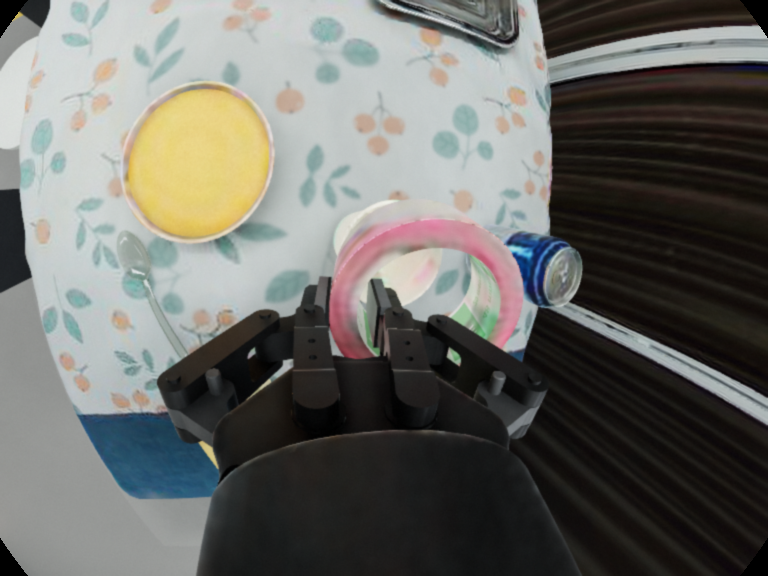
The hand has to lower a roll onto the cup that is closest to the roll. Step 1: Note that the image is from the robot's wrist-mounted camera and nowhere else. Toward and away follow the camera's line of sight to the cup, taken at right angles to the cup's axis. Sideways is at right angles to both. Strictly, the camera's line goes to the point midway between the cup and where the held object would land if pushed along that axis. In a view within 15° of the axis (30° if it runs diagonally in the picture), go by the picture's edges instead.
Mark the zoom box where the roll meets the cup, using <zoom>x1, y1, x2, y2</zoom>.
<zoom>300, 140, 550, 390</zoom>
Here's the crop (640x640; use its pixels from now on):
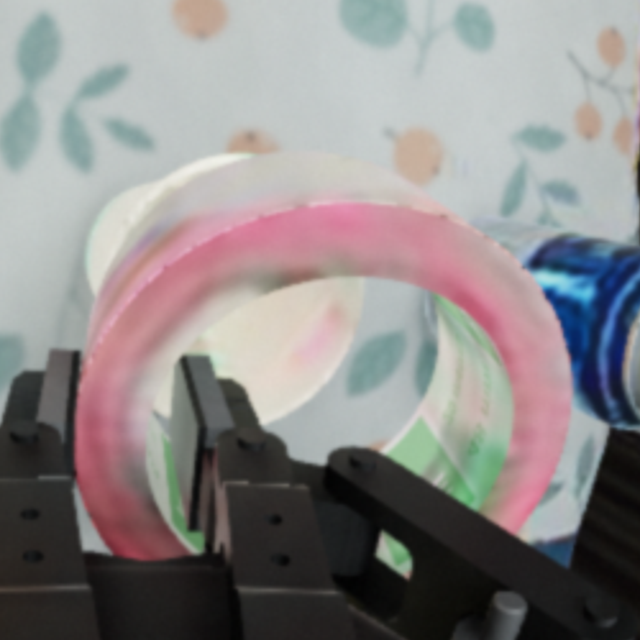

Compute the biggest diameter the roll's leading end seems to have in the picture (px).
413

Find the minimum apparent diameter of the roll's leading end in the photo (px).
369

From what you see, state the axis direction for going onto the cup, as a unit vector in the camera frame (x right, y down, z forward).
[-0.35, -0.28, 0.89]

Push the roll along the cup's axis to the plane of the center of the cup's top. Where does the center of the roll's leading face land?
(258, 338)

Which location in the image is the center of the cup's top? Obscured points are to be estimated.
(242, 296)

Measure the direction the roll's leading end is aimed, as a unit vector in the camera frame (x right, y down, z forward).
[-0.11, -0.45, 0.89]

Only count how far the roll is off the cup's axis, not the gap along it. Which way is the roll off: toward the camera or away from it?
Away from the camera, 10.6 mm.

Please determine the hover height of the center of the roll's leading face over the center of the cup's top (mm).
22.6

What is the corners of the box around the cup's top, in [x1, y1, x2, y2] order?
[100, 155, 366, 431]

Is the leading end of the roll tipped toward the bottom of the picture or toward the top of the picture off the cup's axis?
up

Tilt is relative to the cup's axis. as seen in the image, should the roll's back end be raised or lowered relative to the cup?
it should be raised.

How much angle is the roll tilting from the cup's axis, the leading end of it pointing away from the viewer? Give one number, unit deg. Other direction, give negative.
7.4

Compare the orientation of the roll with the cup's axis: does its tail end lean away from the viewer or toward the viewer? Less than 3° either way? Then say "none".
toward

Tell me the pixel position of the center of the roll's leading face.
(294, 359)

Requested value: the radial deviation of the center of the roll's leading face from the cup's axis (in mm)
13.2
